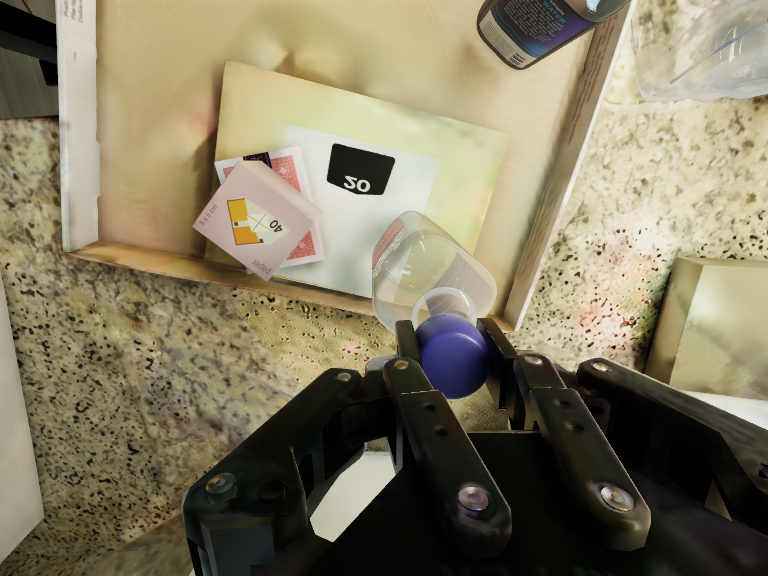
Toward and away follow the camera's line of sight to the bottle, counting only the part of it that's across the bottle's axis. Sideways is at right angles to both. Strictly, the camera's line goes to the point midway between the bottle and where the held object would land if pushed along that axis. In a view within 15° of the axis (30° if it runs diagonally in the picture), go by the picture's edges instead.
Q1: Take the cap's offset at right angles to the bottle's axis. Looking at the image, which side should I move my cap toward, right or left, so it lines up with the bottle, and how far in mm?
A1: Right, 4.3 mm
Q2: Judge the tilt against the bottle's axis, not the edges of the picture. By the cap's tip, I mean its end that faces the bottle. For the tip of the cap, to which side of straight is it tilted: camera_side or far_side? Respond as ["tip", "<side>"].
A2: ["tip", "far_side"]
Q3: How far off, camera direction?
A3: 2.3 mm too close to the camera.
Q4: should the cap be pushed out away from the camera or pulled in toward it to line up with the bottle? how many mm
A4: pushed out away from the camera, 2.3 mm
